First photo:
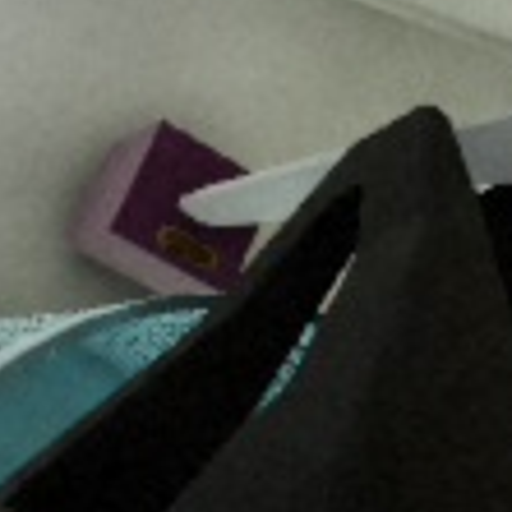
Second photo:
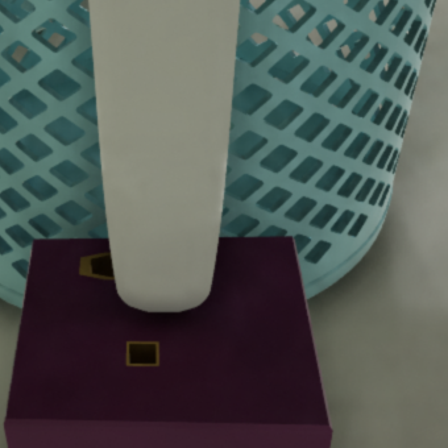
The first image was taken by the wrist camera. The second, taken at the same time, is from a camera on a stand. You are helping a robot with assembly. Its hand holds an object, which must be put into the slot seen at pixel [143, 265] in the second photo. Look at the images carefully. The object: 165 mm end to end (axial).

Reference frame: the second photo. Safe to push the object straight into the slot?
Not yet. Shift the object 2 mm left and 7 mm farther from the camera. Then slide it straight in.
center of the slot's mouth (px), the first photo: [187, 247]
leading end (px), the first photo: [194, 212]
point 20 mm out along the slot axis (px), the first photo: [229, 242]
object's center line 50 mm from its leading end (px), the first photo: [314, 189]
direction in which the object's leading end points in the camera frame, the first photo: [-0.40, 0.20, 0.89]
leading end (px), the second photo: [163, 306]
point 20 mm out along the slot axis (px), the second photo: [138, 109]
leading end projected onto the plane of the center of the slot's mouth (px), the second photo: [163, 310]
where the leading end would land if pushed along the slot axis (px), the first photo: [193, 212]
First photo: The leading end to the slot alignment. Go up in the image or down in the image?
down
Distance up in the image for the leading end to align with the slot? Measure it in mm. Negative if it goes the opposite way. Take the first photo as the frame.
-7
